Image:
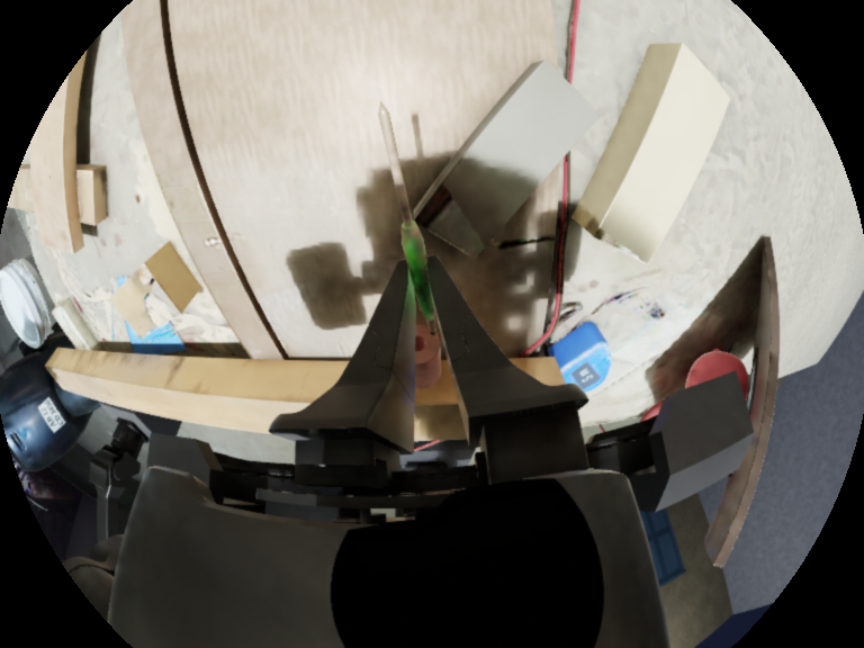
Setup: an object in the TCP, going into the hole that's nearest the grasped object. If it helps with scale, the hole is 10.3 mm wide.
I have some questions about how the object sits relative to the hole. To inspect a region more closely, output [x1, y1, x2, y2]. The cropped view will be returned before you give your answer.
[380, 270, 500, 390]
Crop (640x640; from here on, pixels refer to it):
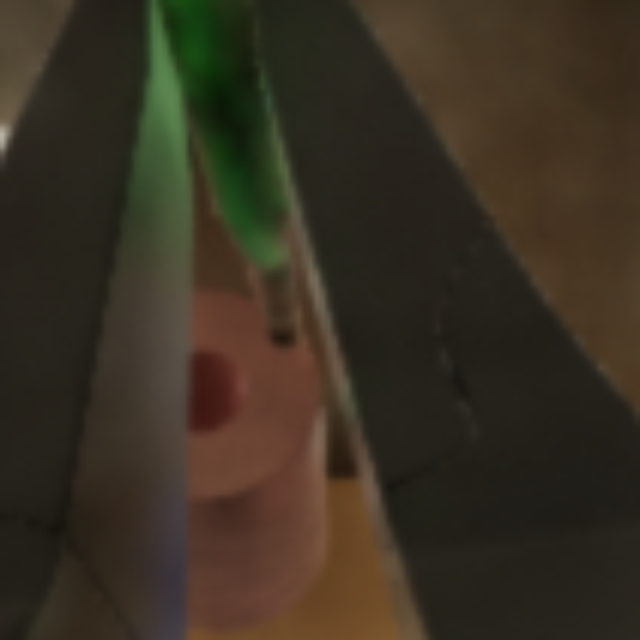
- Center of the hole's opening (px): x=197, y=391
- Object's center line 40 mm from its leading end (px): x=223, y=65
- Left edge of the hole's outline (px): x=149, y=397
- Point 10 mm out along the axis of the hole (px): x=188, y=343
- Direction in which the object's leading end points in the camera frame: [0.12, 0.55, 0.83]
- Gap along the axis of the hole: 16 mm
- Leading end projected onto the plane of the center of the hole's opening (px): x=291, y=413

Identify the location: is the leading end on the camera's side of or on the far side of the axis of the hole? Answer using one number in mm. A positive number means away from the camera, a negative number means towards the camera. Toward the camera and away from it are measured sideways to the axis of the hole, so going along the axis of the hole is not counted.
-4

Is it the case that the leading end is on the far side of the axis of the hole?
No

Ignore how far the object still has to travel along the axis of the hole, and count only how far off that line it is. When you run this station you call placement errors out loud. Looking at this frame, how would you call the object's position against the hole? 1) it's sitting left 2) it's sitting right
2

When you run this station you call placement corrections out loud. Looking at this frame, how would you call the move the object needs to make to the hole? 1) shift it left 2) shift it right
1
